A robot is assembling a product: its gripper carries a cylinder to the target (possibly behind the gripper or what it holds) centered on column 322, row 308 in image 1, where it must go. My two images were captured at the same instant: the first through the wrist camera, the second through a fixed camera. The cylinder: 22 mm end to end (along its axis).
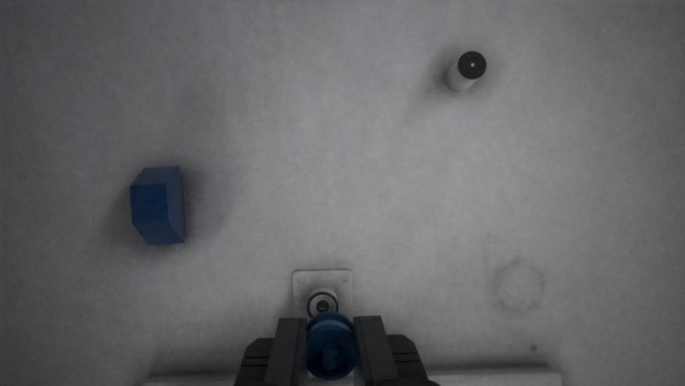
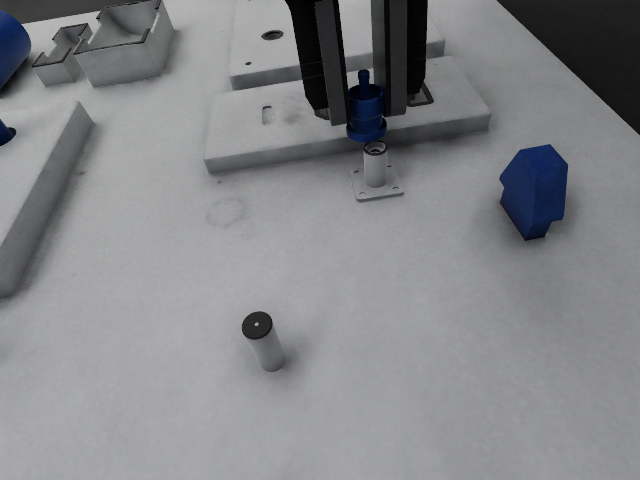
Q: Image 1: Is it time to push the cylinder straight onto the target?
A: Not yet. Tilt the cylinder's rear end 4° up in the image, pivoting on its leading end. Move the cylinder 0.0018 m left and 0.0076 m up in the image. Then slide it straight on.
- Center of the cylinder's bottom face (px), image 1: [329, 337]
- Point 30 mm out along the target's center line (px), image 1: [321, 325]
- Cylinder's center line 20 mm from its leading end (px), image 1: [330, 358]
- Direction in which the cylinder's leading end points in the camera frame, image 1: [-0.03, -0.01, 1.00]
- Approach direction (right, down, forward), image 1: [-0.03, 0.06, 1.00]
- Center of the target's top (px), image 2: [375, 146]
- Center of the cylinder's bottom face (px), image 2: [366, 132]
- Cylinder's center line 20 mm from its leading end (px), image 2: [364, 78]
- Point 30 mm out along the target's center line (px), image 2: [374, 63]
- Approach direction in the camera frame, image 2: [0.12, 0.64, 0.76]
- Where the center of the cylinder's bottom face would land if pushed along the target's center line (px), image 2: [366, 134]
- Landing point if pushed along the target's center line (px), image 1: [329, 337]
